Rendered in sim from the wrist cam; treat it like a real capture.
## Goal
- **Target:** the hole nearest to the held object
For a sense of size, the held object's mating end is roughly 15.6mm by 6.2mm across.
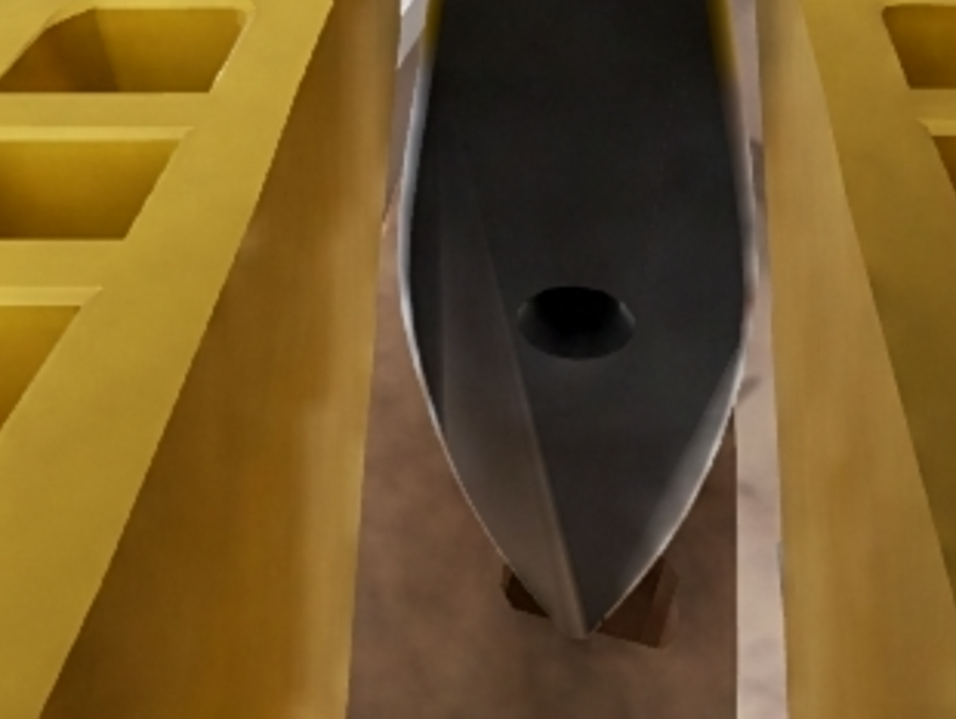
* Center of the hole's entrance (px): (591, 582)
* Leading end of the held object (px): (578, 612)
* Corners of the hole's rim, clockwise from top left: (512, 515), (680, 561), (676, 654), (497, 604)
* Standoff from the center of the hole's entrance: 1.5 mm
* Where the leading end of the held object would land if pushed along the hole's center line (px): (575, 623)

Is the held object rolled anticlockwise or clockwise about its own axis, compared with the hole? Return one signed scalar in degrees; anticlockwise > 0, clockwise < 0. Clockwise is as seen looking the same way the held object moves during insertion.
+4

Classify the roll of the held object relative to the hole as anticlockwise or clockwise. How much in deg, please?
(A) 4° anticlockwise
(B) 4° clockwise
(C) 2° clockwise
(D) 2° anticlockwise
A

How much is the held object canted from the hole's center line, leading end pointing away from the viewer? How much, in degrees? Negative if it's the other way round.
+14

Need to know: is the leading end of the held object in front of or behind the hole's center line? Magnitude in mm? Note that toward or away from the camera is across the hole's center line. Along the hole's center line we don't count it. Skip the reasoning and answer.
4.6 mm in front

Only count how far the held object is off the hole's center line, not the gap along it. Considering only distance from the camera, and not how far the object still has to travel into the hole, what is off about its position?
It is too close to the camera
